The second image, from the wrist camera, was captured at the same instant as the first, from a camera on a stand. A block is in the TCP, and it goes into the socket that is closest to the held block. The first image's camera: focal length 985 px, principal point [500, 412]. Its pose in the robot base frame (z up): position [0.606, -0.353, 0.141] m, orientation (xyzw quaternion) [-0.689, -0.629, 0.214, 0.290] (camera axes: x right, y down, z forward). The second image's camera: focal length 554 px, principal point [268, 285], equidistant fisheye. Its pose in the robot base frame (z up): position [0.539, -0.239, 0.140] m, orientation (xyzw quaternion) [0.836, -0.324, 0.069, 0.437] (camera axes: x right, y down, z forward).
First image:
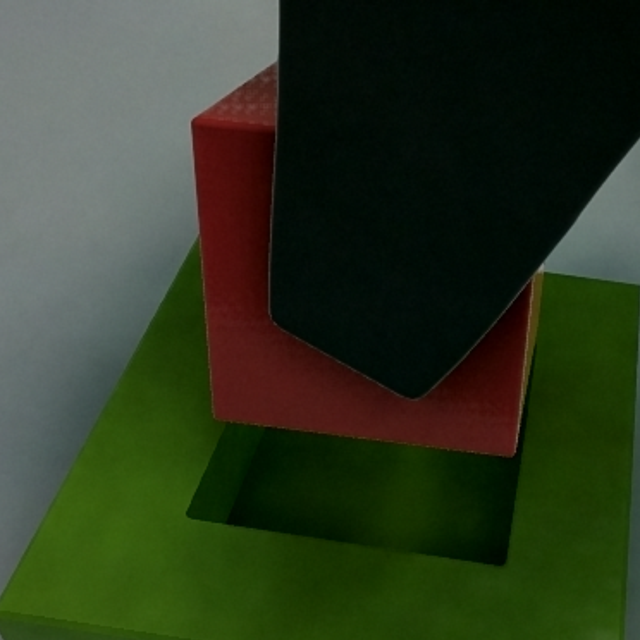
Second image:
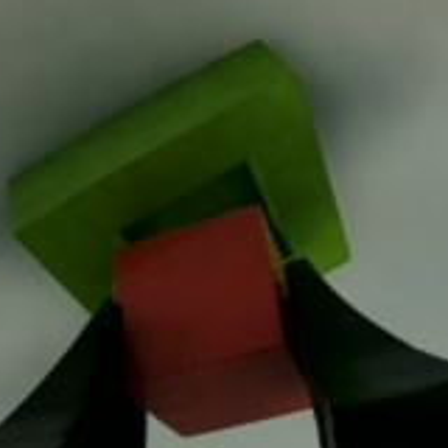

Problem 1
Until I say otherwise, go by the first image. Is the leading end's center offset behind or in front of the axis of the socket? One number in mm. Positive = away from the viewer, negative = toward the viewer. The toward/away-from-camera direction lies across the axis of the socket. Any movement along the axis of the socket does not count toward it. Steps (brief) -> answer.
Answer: The first image: leading end at [393, 367], socket at [377, 422]
The second image: leading end at [210, 268], socket at [209, 246]
Let g be the gap along the axis, d the offset away from the first image's camera, and s the offset to the right in the first image
s ≈ 2.6 mm
In the first image it looks 8.1 mm out along the axis: 0.66 g + 0.75 d - 0.01 s = 8.1
In the second image it looks -2.9 mm across the axis (right is positive): -0.96 d - 0.27 s = -2.9
Solving: g = 9.7 mm, d = 2.3 mm
Answer: 2.3

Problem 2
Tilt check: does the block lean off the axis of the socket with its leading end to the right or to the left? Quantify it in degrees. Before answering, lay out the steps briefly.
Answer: Leading end at [393, 367]
10 mm back along its center line: [394, 307]
If it were straight, that would be at [392, 318]
The difference has a component of 2.2 px to the right
At about 7.07 px/mm, that's 2.2 / 7.07 = 0.3 mm
Its tail end leans asin(0.3 / 10) = 2° that way, so its leading end points to the left
Answer: Left, 2°

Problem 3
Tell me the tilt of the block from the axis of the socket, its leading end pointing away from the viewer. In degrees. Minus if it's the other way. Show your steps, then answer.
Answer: If it were straight, the block would be seen about 45° from end-on
It's seen about 61° from end-on
Its tail end leans 61 - 45 = 16° away from the viewer, so its leading end points toward the viewer
Answer: -16
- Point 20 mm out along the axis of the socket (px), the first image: [374, 327]
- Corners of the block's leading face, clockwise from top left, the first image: [298, 296], [538, 324], [514, 460], [212, 422]
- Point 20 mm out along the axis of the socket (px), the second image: [234, 293]
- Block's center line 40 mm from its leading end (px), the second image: [225, 399]
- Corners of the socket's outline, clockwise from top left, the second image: [107, 237], [253, 155], [294, 254], [174, 320]
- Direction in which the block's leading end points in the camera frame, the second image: [-0.15, -0.81, 0.57]
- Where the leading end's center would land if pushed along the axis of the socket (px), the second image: [199, 246]
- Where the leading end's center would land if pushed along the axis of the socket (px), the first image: [394, 411]

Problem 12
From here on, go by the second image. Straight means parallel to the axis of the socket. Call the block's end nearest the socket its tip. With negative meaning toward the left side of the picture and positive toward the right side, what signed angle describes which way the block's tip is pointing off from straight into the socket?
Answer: +16°

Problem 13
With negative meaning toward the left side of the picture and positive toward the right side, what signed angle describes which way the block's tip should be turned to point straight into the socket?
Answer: -16°
